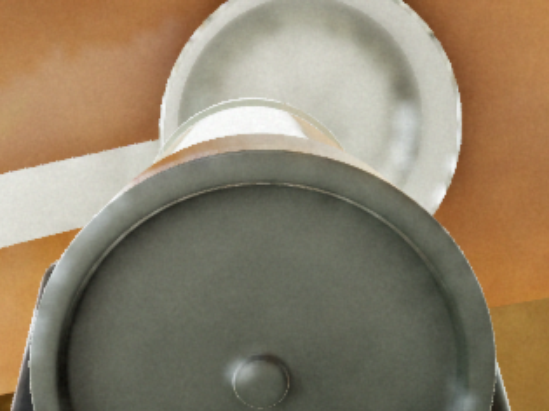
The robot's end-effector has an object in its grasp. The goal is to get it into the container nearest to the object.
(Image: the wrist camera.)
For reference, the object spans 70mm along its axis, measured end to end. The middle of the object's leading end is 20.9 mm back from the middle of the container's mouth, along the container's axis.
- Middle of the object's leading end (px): (251, 207)
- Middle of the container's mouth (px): (309, 139)
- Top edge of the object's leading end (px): (252, 97)
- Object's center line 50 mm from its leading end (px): (256, 302)
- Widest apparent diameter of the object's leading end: 211 px
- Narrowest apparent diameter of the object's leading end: 208 px
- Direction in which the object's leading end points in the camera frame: [0.02, -0.34, 0.94]
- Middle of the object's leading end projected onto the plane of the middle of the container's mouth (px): (249, 188)
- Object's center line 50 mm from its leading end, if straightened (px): (262, 300)
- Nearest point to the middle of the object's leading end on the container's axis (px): (322, 150)
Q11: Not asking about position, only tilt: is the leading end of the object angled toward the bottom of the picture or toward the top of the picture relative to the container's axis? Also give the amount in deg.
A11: Up, 0.2°
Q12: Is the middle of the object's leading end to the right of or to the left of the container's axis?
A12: Left
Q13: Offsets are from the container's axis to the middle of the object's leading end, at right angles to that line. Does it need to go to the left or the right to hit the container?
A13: right
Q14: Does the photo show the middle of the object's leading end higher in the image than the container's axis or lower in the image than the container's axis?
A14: Lower
